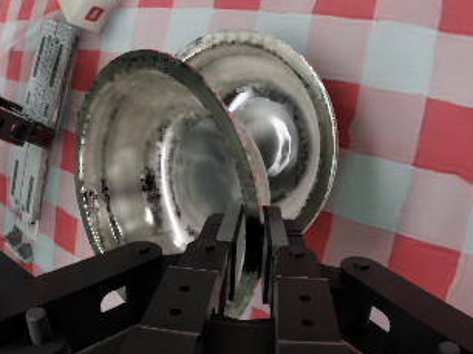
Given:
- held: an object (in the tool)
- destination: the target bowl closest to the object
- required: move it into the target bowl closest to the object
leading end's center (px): [209, 183]
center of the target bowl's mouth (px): [222, 144]
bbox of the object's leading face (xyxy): [165, 114, 265, 249]
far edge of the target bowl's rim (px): [146, 151]
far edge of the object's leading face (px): [166, 183]
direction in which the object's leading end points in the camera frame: [0.58, -0.13, 0.80]
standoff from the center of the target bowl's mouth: 19.0 mm
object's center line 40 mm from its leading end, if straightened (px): [157, 190]
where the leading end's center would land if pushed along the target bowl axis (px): [229, 181]

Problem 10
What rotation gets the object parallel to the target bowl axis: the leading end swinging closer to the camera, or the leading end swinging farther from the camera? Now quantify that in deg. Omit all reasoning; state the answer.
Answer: farther, 10°

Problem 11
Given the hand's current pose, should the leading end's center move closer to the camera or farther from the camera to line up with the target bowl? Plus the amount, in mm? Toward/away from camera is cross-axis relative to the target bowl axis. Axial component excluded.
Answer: farther, 3.3 mm

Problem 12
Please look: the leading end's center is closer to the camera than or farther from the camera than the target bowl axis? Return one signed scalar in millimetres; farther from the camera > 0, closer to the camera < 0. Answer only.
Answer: -3.3

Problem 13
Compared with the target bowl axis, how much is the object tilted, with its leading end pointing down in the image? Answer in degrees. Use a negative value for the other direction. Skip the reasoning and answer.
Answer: -6

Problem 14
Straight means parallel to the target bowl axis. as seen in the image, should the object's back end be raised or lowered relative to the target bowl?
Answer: it should be raised.
